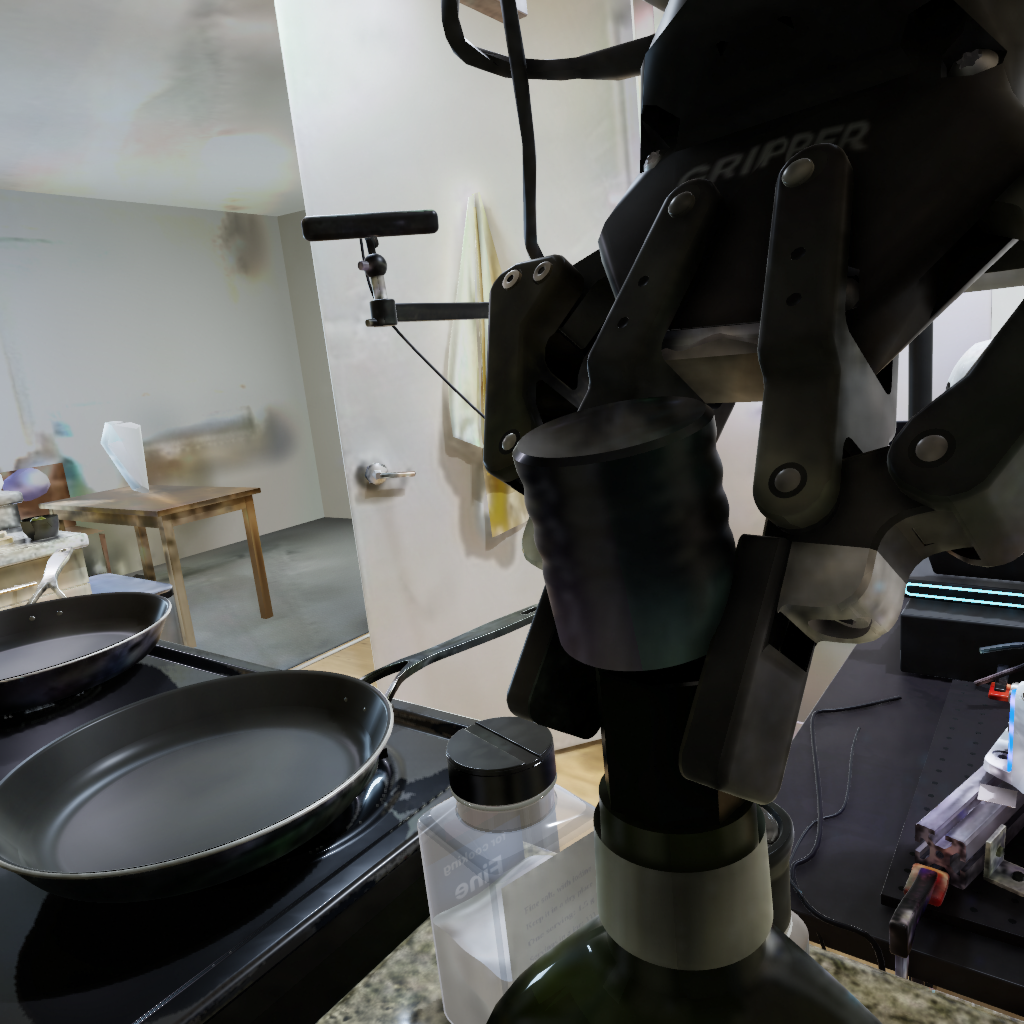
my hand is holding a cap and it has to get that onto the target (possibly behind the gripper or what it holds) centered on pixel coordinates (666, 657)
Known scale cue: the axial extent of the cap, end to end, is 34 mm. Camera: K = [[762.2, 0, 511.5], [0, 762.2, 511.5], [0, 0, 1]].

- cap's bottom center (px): (649, 618)
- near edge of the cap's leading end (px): (654, 669)
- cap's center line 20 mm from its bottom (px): (627, 508)
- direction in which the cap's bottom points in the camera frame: [0.24, 0.92, 0.32]
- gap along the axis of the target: 8.7 mm
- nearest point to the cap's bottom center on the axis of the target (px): (662, 610)
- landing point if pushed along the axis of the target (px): (653, 667)

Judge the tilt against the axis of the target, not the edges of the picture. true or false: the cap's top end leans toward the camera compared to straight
true

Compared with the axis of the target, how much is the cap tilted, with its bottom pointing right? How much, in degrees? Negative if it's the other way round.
6

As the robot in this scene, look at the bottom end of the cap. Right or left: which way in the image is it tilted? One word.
right

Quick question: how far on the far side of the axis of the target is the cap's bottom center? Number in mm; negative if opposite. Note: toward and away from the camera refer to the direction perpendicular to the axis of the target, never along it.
-4.0
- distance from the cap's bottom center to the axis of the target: 4.6 mm
